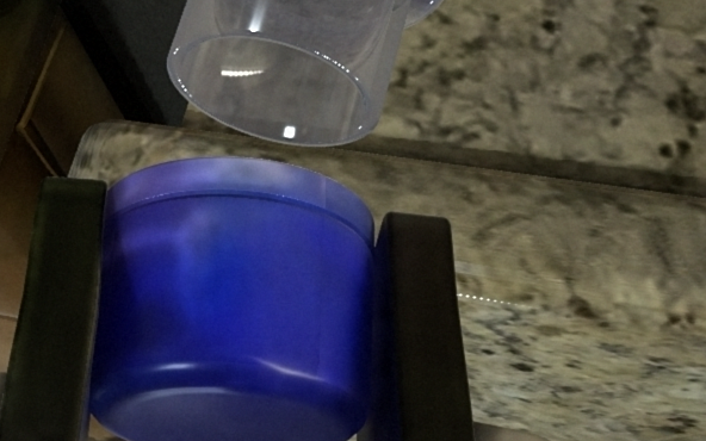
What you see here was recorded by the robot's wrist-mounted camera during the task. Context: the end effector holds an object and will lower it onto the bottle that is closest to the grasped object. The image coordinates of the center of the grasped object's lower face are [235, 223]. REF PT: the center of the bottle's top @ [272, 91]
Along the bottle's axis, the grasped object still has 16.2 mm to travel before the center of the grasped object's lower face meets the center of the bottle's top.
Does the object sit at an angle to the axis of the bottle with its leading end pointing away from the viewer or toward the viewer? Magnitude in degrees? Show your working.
If it were straight, the object would be seen about 68° from end-on
It's seen about 63° from end-on
Its back end leans 68 - 63 = 5° toward the viewer, so its leading end points away from the viewer
Answer: away, 5°
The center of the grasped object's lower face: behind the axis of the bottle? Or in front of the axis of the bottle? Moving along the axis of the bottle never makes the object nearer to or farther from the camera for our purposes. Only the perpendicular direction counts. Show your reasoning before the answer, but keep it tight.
Leading end at [235, 223], bottle at [272, 91]
Gap along the axis ≈ 16.2 mm
Pushed straight on, it lands at [272, 99]
Its miss has a component of 7.3 px away from the viewer
Scale that way ≈ 4.08 px/mm
Offset = 7.3 / 4.08 = 1.8 mm
Answer: behind
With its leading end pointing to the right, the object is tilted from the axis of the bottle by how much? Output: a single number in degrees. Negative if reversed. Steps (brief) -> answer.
Leading end at [235, 223]
20 mm back along its center line: [224, 394]
If it were straight, that would be at [183, 391]
The difference has a component of 39.7 px to the right
At about 9.6 px/mm, that's 39.7 / 9.6 = 4.1 mm
Its back end leans asin(4.1 / 20) = 12° that way, so its leading end points to the left
Answer: -12
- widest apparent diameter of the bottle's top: 220 px
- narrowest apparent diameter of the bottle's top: 104 px
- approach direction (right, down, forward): [0.29, -0.88, 0.38]
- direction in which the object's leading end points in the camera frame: [0.08, -0.88, 0.47]
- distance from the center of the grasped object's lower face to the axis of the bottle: 1.8 mm
